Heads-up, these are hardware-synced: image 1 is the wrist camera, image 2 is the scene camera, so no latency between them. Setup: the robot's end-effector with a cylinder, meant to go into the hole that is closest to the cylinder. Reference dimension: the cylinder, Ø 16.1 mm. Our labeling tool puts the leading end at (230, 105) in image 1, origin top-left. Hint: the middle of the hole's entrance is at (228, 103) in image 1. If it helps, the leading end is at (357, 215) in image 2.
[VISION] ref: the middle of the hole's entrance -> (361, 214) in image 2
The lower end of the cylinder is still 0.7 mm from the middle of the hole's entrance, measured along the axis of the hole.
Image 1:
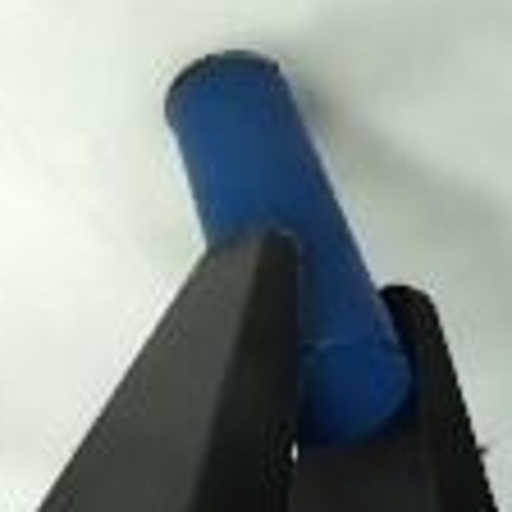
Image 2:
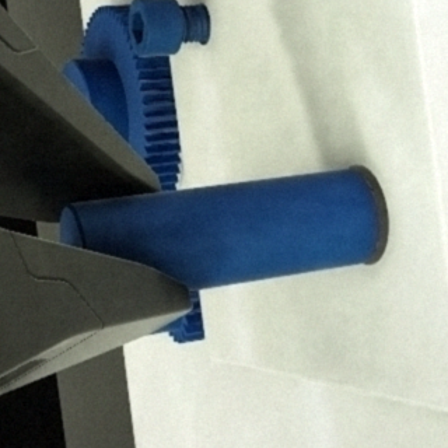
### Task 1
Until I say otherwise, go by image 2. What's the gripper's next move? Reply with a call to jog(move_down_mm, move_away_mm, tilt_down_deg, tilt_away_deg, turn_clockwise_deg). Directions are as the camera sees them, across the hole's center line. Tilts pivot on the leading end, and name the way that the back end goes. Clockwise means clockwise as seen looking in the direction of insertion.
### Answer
jog(-0.1, -0.1, 0, -2, 0)
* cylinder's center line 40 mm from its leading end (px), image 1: (309, 328)
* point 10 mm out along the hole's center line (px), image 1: (243, 151)
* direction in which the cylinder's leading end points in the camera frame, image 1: [-0.20, -0.55, 0.81]
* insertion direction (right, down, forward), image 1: [-0.17, -0.57, 0.80]
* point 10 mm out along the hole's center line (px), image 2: (308, 222)
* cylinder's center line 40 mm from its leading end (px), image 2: (129, 248)
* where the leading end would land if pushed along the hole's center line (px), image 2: (361, 215)
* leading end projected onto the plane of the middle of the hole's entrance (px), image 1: (229, 102)

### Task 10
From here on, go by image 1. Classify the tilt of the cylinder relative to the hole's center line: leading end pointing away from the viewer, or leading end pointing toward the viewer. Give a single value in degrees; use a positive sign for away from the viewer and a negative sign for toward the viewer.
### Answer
1
